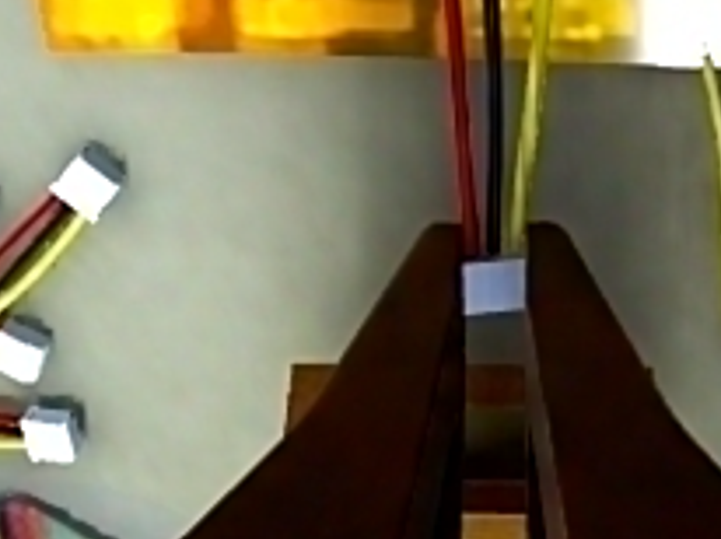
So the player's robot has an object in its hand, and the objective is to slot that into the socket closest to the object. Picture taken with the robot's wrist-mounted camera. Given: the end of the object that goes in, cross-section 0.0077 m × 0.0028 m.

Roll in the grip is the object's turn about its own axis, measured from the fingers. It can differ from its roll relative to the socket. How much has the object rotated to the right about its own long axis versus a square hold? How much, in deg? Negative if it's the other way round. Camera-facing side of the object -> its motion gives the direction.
9

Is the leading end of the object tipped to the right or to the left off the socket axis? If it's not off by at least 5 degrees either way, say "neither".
neither

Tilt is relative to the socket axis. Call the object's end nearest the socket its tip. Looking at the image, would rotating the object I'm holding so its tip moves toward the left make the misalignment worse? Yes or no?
No

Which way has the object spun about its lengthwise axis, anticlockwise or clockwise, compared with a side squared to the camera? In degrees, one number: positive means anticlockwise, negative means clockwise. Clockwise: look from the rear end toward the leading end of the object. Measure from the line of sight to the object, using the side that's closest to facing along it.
9

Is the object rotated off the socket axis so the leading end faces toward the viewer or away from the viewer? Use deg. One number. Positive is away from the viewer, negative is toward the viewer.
-9

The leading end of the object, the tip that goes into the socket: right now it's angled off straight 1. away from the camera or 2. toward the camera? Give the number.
2

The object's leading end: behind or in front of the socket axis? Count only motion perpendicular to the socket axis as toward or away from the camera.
Behind

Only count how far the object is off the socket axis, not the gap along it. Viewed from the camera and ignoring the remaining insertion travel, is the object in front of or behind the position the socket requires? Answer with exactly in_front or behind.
behind

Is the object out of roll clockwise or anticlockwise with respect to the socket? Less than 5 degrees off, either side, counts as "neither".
Anticlockwise
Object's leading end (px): (492, 302)
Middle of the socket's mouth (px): (483, 443)
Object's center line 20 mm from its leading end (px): (496, 124)
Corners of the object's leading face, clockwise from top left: (454, 293), (524, 286), (529, 311), (458, 318)
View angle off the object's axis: 41 degrees
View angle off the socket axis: 27 degrees
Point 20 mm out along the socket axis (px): (492, 320)

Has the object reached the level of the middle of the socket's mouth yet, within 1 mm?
No
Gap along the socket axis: 14.9 mm
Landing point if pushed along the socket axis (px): (485, 392)
